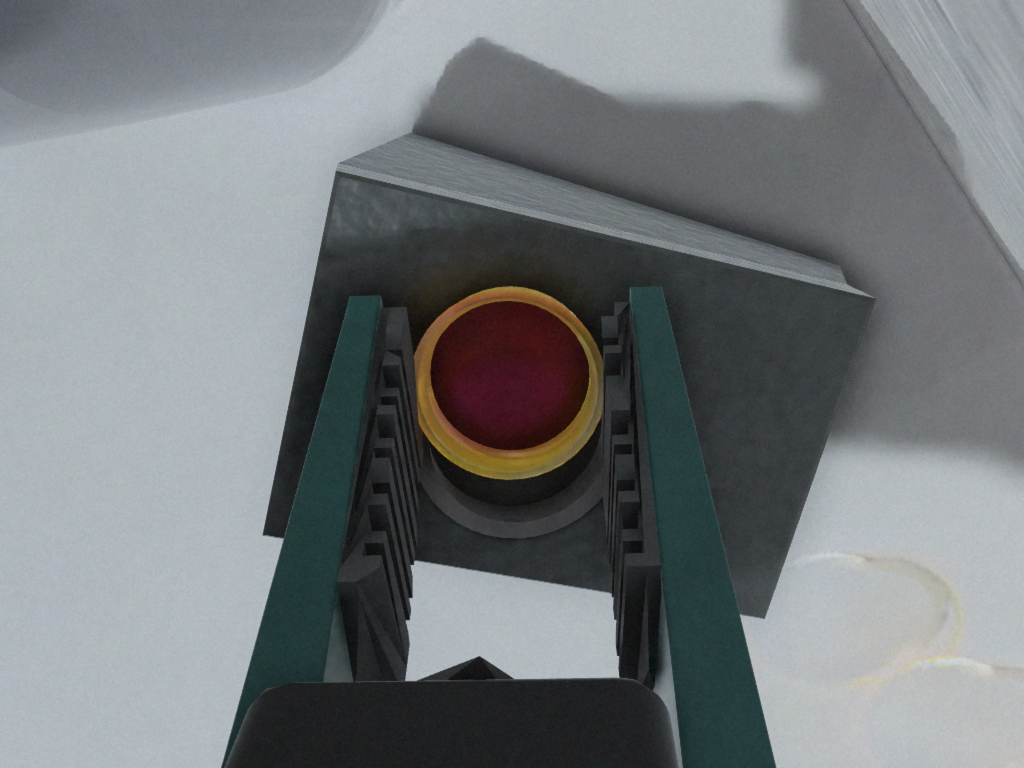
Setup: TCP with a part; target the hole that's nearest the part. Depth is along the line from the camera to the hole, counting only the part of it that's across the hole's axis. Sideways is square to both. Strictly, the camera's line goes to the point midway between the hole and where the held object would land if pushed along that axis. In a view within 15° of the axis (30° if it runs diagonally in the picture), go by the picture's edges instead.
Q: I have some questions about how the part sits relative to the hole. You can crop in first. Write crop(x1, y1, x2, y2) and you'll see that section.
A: crop(190, 100, 680, 590)
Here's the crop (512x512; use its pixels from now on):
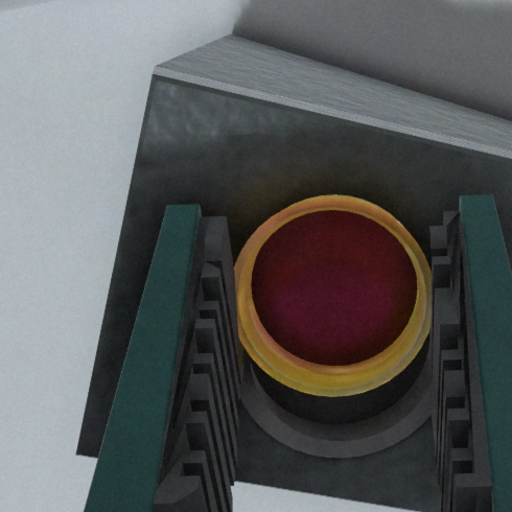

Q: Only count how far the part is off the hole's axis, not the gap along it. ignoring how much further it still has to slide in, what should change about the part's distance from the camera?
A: make it farther

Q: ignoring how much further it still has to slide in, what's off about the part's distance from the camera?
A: it's too close

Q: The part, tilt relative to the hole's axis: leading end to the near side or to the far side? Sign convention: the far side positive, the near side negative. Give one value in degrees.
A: 6

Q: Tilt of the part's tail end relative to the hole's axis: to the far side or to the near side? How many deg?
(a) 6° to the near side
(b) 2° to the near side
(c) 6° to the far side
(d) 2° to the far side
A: a

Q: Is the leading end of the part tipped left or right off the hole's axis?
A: right

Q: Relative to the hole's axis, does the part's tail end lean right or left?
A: left

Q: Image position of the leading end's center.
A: (334, 281)

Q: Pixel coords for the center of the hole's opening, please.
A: (345, 354)

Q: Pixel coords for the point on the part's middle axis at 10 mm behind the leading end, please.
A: (331, 300)

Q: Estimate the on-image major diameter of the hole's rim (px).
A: 190 px

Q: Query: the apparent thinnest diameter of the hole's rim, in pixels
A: 176 px

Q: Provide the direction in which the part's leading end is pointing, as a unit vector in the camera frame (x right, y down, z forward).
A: [0.04, -0.25, 0.97]

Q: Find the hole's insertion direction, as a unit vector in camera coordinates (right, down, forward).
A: [-0.13, -0.30, 0.95]

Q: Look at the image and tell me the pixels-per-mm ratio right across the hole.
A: 6.8

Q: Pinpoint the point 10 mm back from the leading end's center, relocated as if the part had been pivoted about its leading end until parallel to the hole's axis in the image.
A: (344, 303)

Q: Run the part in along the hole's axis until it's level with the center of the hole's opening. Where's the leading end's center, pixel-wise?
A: (331, 273)

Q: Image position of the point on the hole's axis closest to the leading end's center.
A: (349, 363)
